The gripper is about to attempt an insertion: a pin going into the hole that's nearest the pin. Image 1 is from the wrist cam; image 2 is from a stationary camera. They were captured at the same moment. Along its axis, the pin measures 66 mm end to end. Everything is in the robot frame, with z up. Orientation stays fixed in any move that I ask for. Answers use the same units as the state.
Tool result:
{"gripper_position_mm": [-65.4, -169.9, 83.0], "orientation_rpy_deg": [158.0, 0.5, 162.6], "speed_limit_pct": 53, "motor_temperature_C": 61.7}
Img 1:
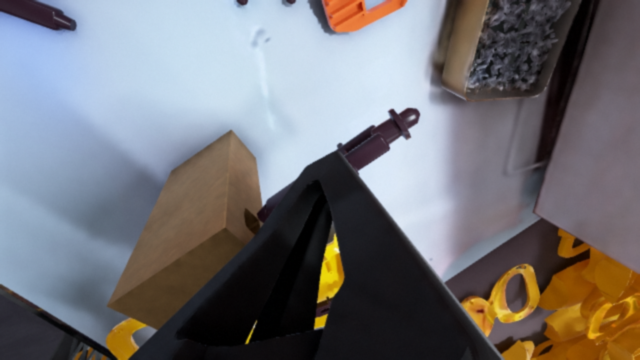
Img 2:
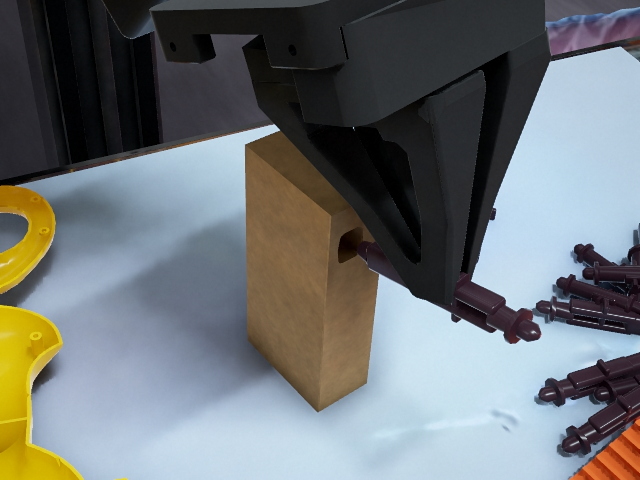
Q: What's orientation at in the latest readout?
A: [158.0, 0.5, 162.6]
